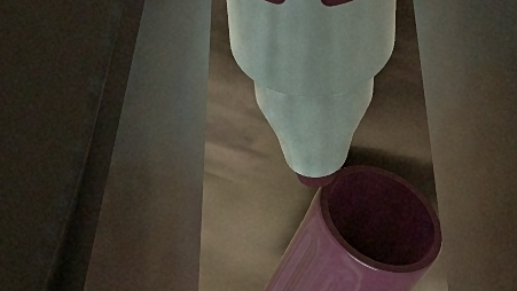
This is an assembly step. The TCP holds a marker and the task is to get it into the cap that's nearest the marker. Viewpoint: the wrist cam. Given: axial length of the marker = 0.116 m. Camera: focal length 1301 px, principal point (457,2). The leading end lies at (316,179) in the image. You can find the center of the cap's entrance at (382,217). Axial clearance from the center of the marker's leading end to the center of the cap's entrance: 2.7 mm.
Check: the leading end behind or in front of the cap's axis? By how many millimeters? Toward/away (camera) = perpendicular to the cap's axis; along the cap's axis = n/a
in front, 3.6 mm
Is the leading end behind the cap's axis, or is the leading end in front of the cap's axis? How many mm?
in front, 3.6 mm
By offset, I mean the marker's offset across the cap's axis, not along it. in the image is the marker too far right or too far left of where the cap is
too far left
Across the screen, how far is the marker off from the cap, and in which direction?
9.1 mm to the left
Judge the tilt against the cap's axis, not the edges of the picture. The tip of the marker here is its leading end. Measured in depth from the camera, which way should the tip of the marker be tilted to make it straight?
Toward the camera
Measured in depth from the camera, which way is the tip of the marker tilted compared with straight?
Away from the camera
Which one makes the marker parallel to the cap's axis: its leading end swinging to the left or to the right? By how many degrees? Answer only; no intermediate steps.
left, 19.2°
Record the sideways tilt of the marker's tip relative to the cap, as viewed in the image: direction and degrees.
Right, 19.2°
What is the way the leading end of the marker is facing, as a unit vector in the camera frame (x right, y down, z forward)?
[-0.06, 0.72, 0.69]
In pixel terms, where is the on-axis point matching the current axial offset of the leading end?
(391,203)
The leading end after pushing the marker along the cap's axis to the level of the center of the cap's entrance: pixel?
(307,193)
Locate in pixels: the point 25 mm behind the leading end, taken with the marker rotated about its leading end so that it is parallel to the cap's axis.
(406,32)
